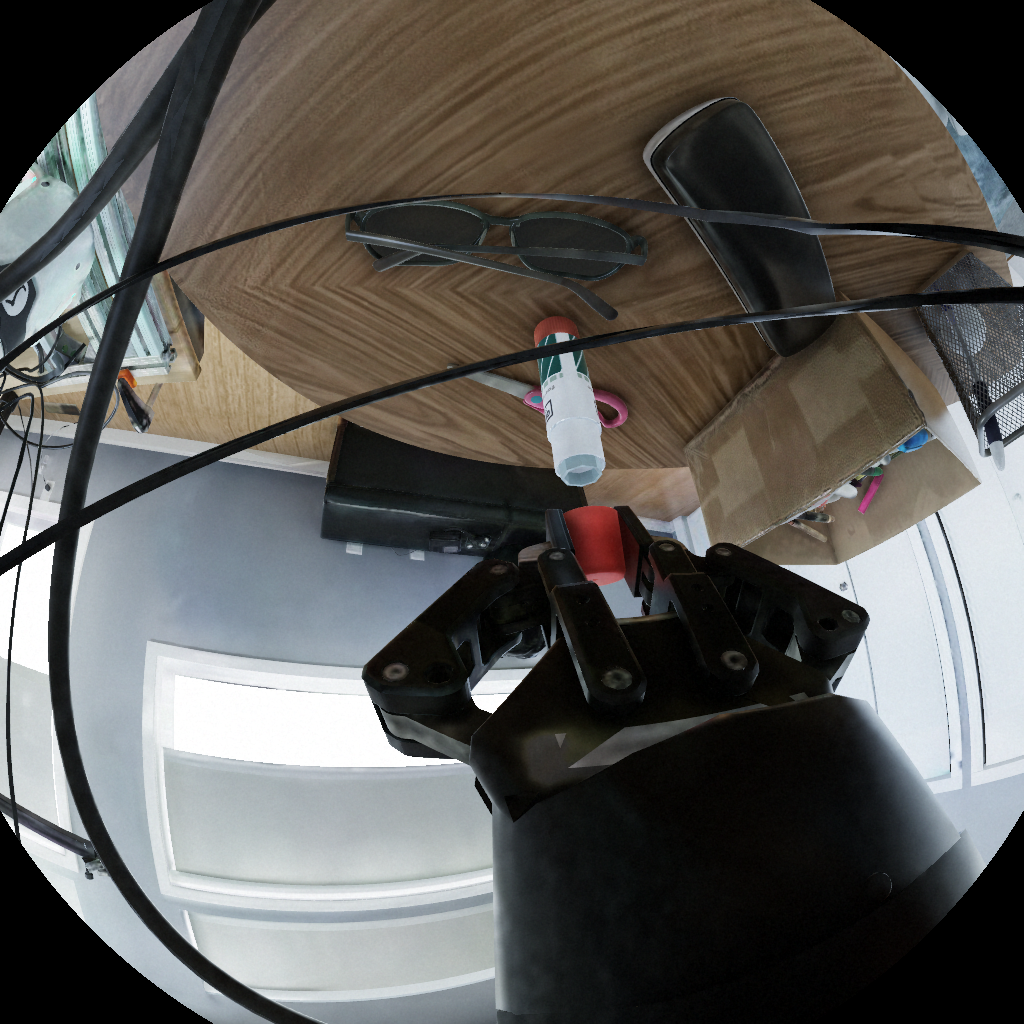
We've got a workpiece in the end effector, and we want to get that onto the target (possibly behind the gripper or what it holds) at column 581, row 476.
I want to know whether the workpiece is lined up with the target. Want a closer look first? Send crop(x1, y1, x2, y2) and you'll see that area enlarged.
crop(490, 400, 700, 610)
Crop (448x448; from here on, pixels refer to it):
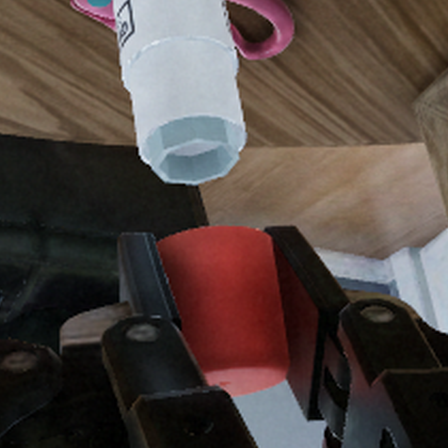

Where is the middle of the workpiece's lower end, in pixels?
(208, 253)

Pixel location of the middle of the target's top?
(195, 162)

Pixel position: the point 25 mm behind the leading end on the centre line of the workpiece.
(224, 376)

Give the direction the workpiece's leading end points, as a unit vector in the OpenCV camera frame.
[-0.05, -0.91, 0.41]

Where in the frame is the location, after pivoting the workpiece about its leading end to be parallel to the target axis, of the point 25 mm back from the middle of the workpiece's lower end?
(224, 375)

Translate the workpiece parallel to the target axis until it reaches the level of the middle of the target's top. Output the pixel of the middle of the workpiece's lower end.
(193, 153)

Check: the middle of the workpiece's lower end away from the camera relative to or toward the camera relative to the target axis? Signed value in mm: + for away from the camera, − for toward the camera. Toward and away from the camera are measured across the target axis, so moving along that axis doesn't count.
-4

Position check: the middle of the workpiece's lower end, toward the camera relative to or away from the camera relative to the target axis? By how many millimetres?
toward, 4 mm

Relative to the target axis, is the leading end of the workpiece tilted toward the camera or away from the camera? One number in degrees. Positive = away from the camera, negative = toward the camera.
-2

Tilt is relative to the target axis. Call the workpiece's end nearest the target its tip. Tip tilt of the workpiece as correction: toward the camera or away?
As correction, the tip should be tilted 2° away from the camera.

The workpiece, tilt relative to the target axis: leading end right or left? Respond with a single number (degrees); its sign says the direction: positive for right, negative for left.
0

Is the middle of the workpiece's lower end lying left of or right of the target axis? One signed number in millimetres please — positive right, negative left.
0
